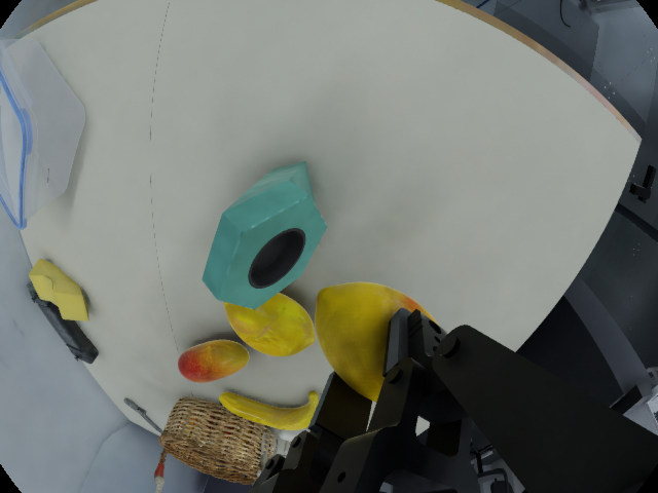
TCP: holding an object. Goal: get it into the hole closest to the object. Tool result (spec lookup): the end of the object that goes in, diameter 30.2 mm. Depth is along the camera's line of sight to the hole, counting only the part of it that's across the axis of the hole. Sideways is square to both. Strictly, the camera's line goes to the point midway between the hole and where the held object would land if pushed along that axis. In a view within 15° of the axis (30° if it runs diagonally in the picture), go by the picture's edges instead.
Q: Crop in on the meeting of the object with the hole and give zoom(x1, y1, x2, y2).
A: zoom(200, 170, 440, 410)
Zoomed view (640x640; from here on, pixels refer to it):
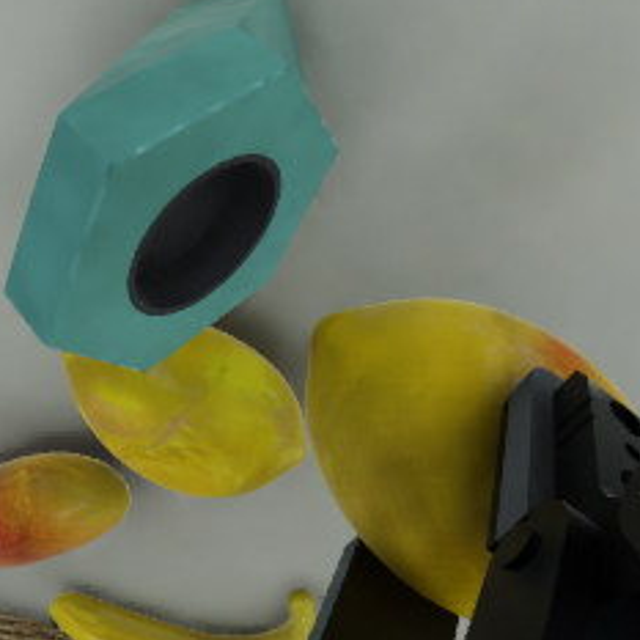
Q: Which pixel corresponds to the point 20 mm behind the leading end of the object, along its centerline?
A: (402, 395)
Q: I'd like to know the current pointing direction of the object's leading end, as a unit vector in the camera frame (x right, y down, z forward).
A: [-0.75, -0.62, 0.24]
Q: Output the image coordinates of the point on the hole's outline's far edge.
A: (237, 264)
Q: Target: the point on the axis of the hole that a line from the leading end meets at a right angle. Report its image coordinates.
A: (310, 331)
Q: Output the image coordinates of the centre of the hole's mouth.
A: (208, 238)
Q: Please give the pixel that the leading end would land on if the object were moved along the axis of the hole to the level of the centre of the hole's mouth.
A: (215, 229)
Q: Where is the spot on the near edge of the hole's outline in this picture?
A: (172, 205)
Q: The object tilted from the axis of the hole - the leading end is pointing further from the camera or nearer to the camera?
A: nearer
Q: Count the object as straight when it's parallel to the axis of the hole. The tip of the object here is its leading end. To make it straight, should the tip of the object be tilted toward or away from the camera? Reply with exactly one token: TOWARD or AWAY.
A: AWAY
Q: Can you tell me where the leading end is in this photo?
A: (318, 322)
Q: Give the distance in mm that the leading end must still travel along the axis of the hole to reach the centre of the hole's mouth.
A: 28.3 mm
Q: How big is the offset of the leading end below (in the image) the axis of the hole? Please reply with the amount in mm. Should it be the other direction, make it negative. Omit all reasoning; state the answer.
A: -2.2
